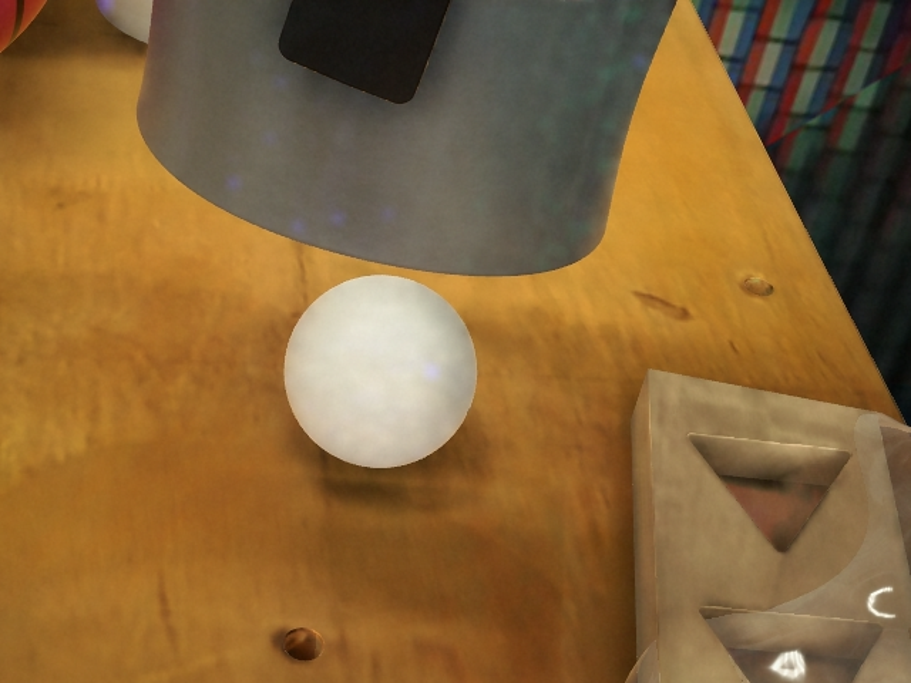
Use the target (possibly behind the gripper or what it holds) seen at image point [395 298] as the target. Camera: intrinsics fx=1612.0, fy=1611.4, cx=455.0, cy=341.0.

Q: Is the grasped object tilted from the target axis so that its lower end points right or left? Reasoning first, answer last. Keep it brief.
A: Lower end at [376, 159]
10 mm back along its center line: [388, 109]
If it were straight, that would be at [384, 113]
The difference has a component of 3.2 px right
At about 5.49 px/mm, that's 3.2 / 5.49 = 0.6 mm
Its tail end leans asin(0.6 / 10) = 3° that way, so its lower end points left
Answer: left

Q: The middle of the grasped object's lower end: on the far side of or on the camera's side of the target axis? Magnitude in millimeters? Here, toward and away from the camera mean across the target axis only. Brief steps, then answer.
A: Lower end at [376, 159], target at [395, 298]
Gap along the axis ≈ 32.1 mm
Pushed straight on, it lands at [352, 294]
Its miss has a component of 3.7 px towards the camera
Scale that way ≈ 3.06 px/mm
Offset = 3.7 / 3.06 = 1.2 mm
Answer: 1.2 mm to the camera's side

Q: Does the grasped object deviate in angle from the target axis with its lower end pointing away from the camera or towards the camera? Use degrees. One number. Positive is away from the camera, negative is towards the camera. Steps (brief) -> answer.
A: If it were straight, the grasped object would be seen about 57° from end-on
It's seen about 69° from end-on
Its tail end leans 69 - 57 = 12° away from the camera, so its lower end points towards the camera
Answer: -12

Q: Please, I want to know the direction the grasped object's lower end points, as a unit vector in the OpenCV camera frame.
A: [-0.25, 0.86, 0.44]

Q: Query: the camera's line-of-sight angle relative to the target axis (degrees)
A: 53
